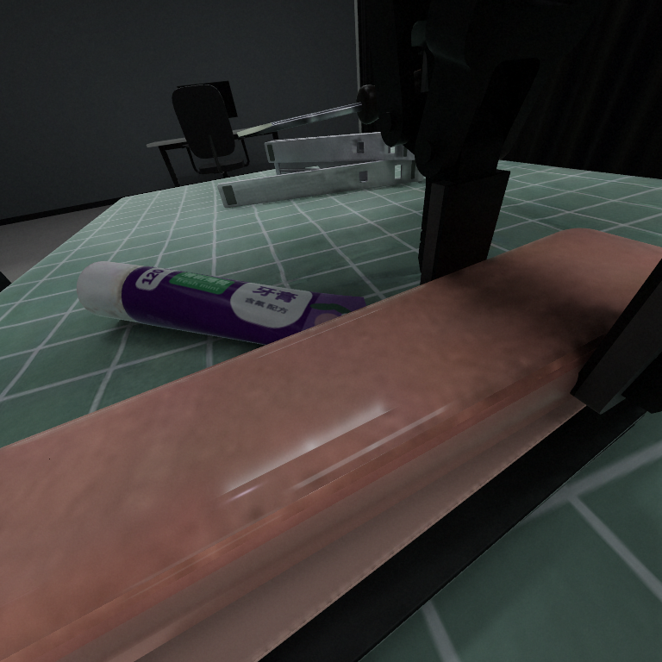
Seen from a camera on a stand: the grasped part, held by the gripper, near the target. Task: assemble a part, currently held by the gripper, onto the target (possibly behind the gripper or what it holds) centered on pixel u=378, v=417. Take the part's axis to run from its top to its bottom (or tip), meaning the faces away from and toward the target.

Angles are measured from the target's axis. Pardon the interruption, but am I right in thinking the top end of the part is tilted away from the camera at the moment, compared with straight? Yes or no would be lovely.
No
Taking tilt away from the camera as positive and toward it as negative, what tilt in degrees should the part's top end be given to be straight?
+2°
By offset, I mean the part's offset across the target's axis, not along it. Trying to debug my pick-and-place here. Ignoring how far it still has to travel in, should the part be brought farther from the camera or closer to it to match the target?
Closer
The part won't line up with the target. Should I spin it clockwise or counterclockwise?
Spin it 4° counterclockwise.
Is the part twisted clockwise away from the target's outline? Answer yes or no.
Yes
